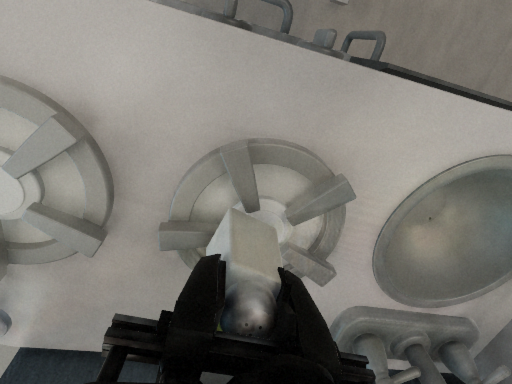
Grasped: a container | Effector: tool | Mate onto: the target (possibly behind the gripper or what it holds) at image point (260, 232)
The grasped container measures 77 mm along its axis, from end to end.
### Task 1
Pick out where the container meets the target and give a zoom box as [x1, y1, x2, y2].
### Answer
[50, 84, 350, 384]
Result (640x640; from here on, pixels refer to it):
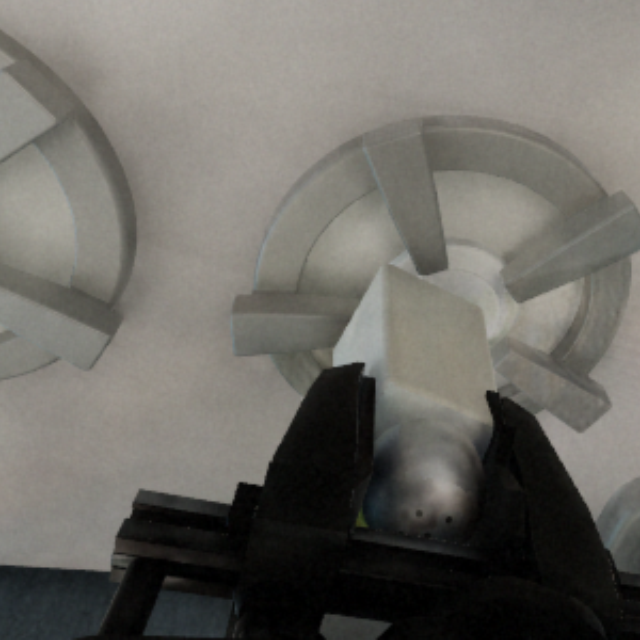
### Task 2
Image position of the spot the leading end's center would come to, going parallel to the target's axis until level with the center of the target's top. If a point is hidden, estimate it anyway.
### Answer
[405, 296]
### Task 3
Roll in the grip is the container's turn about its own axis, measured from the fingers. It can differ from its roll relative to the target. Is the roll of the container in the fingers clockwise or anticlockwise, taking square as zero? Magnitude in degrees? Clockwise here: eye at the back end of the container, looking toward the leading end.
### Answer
Clockwise, 13°
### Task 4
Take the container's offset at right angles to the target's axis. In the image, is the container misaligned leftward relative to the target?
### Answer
Yes
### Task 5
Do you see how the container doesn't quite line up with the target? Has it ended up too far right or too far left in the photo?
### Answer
It's ended up too far left.
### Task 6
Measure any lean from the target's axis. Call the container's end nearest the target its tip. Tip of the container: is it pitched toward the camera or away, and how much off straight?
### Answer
Away, 9°
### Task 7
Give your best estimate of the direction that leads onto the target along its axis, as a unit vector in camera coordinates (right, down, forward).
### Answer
[-0.10, -0.48, 0.87]
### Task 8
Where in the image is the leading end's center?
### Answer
[408, 331]
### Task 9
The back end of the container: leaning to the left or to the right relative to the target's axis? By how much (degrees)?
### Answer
0°
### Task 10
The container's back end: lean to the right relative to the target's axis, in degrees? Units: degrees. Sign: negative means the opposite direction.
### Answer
0
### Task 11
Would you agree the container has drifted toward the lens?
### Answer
Yes
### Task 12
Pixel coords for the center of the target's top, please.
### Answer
[449, 316]
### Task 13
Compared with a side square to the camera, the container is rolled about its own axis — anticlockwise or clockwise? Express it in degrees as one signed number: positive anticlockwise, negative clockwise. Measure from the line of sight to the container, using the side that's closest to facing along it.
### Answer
-32
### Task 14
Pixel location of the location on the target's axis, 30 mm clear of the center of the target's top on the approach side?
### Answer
[460, 376]
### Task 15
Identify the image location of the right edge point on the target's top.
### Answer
[502, 308]
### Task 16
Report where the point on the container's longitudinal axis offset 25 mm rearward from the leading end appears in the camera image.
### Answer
[411, 376]
